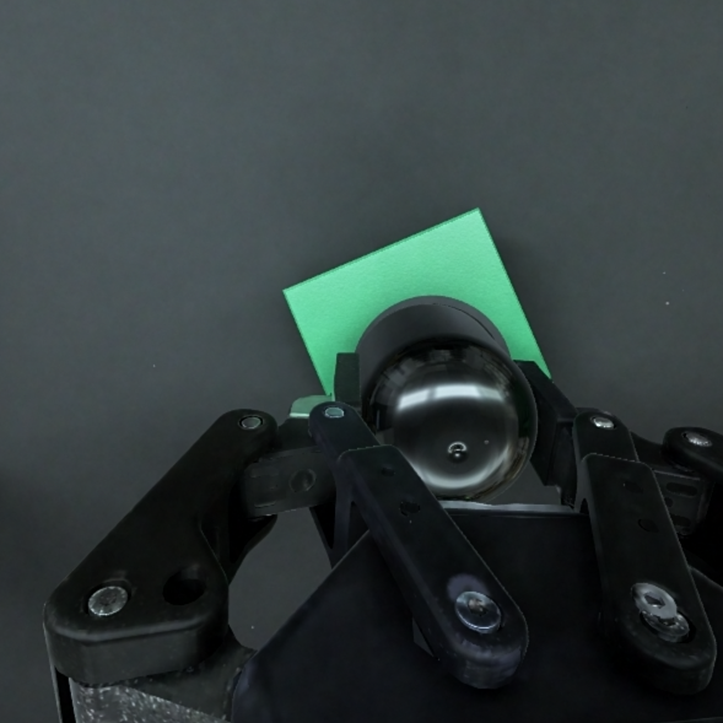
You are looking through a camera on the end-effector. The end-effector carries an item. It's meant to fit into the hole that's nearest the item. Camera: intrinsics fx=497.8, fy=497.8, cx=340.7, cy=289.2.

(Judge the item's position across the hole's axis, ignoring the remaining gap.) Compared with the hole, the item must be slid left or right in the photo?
Right
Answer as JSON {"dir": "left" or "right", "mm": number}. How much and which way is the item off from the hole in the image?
{"dir": "left", "mm": 3.1}
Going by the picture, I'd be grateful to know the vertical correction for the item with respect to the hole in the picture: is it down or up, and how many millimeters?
Down, 1.3 mm
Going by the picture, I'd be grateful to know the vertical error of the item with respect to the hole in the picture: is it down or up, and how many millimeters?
Up, 1.3 mm
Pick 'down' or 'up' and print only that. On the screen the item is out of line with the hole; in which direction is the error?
up
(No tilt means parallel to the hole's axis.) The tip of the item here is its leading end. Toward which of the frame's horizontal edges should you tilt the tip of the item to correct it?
Toward the bottom edge
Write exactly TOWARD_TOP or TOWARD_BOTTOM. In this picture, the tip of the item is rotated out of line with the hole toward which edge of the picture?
TOWARD_TOP
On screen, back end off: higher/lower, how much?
Lower, 13°
